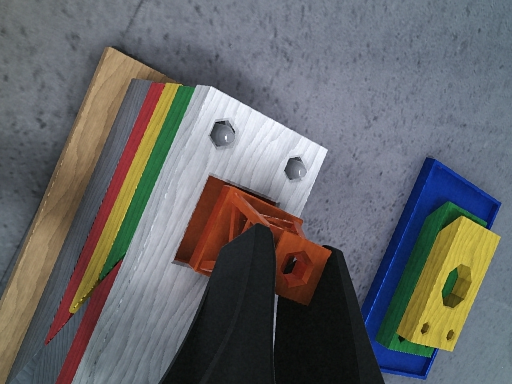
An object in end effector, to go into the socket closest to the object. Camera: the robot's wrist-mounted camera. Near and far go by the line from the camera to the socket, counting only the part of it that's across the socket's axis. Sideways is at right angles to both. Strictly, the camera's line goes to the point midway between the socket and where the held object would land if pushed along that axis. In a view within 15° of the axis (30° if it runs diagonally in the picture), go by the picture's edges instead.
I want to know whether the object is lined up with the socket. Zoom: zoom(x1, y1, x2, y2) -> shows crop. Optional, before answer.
zoom(90, 80, 380, 370)
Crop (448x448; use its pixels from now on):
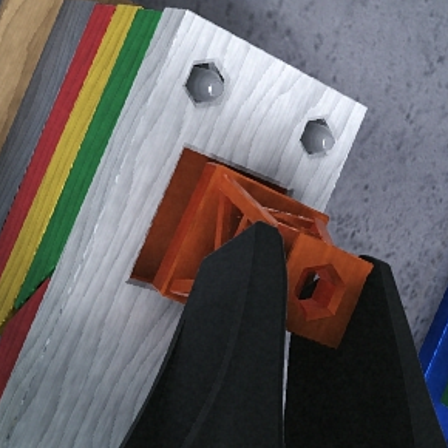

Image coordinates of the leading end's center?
[235, 247]

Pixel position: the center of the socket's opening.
[214, 232]

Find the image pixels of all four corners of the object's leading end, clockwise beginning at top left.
[206, 160], [315, 211], [263, 329], [149, 285]

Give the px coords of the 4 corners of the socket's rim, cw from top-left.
[185, 144], [293, 189], [241, 311], [128, 281]

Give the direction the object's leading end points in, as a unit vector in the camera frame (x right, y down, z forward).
[-0.39, -0.10, 0.92]

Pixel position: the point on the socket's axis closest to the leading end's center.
[223, 238]

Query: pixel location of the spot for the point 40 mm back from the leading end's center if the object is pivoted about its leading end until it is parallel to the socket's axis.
[346, 315]

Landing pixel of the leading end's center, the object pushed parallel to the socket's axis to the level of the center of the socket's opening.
[226, 241]

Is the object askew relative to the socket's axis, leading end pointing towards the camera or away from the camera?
Away

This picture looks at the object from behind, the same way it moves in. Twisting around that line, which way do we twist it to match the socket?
Counterclockwise.

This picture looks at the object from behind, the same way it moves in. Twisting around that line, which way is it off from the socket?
Clockwise.

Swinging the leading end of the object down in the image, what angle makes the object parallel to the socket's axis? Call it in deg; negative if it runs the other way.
-1.3

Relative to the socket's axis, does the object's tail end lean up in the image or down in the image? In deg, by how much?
Up, 1.3 degrees

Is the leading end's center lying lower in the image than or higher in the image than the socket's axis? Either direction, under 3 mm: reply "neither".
neither

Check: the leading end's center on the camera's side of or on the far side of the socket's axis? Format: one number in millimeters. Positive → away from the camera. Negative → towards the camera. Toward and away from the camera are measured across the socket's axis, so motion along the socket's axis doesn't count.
+4
